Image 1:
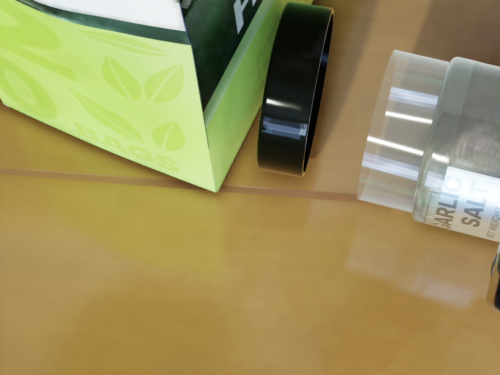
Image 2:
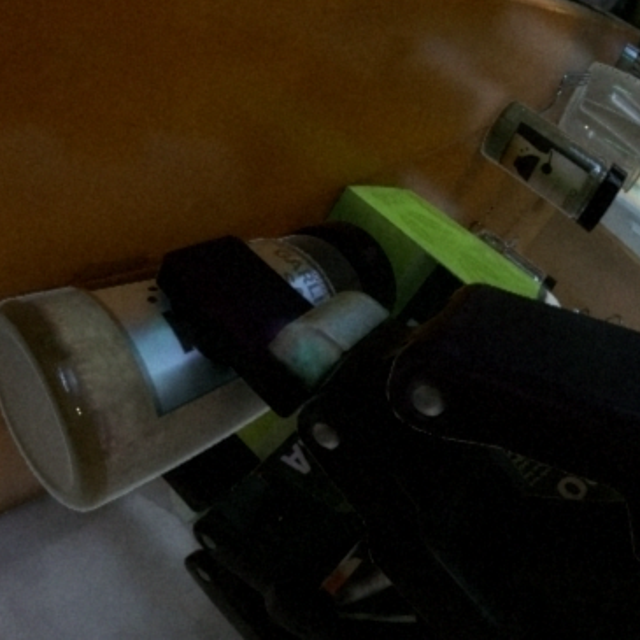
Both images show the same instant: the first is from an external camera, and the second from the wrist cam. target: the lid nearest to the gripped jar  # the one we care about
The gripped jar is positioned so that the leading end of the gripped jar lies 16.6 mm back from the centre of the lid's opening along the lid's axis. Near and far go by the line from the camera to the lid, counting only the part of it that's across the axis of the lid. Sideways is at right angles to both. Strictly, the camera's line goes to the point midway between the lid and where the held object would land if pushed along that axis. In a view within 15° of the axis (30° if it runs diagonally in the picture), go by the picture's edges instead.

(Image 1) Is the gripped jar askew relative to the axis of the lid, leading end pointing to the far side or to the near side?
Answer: Far side

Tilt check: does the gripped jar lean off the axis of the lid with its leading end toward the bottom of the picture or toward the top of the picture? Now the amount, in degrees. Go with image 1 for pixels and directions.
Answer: 3° up

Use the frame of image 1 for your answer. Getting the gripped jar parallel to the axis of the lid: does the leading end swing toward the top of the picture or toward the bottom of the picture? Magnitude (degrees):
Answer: 3° down

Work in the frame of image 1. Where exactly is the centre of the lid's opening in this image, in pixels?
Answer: [318, 93]

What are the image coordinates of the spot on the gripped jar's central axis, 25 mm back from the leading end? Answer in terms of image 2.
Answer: [252, 323]

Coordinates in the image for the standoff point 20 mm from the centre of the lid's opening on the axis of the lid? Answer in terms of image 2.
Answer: [281, 309]

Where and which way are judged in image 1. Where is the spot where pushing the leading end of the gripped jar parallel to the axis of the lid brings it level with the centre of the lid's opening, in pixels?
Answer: [313, 113]

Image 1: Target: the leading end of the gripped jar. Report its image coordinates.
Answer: [376, 125]

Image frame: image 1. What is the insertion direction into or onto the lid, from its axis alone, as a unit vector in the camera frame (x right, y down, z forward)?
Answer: [-0.98, -0.18, 0.09]

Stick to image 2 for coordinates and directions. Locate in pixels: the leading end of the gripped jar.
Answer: [307, 298]

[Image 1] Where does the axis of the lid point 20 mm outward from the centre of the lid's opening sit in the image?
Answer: [393, 107]

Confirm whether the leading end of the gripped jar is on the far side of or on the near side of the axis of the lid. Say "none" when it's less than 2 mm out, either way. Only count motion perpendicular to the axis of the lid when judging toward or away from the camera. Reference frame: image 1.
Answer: Near side

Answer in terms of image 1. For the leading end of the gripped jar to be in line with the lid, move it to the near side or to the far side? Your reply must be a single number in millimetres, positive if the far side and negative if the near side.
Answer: 7.3

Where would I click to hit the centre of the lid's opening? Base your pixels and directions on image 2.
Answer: [321, 290]

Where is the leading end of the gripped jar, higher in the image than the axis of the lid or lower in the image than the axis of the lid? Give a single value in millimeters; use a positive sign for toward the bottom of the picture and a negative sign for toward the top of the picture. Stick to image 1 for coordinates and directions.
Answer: 5.3

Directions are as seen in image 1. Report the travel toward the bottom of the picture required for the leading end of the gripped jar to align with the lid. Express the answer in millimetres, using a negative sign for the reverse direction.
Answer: -5.3

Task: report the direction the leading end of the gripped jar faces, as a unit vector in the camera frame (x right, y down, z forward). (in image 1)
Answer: [-0.95, -0.24, 0.17]

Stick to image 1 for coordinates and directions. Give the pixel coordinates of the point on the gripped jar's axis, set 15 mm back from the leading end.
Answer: [434, 138]

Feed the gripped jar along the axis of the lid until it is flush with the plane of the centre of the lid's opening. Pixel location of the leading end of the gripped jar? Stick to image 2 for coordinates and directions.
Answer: [339, 282]
